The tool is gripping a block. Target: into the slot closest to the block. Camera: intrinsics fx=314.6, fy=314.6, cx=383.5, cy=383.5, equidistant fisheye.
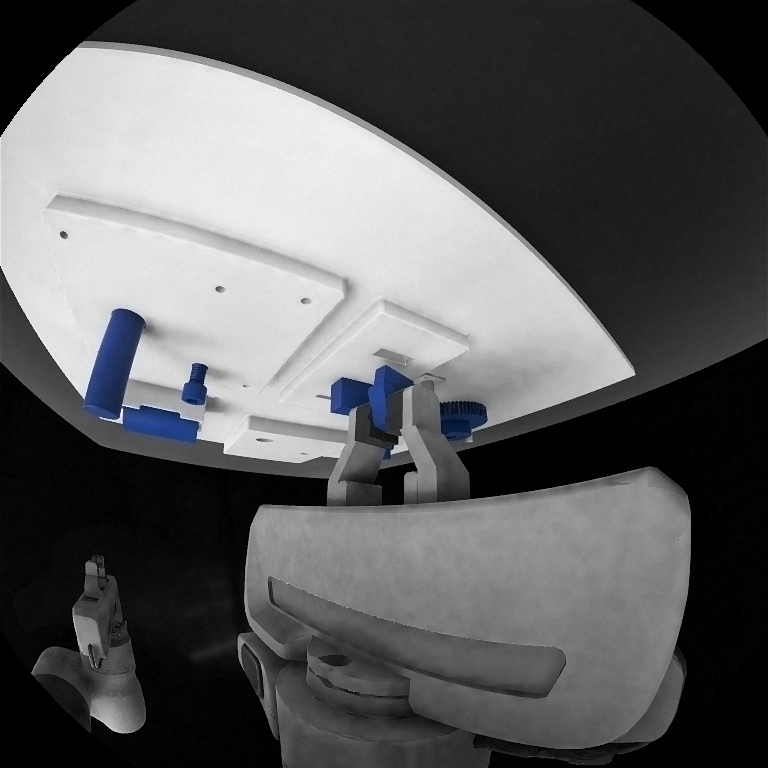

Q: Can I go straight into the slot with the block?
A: No. Tilt the block's rear end 7.2° right and 7.7° away from the camera, pivoting on its leading end. Roll it 7.3° counterclockwise, as seen from its rear end. Move the block 3.6 mm toward the camera. Then guide it straight in.
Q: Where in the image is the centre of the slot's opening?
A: (394, 357)
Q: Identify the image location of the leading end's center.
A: (395, 375)
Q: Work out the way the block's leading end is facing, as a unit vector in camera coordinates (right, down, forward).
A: [0.10, -0.86, 0.49]
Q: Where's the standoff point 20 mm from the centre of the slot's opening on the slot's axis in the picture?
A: (396, 398)
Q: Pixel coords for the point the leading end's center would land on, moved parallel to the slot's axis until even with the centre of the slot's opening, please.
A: (394, 360)
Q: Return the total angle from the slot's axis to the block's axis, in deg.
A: 10.5°
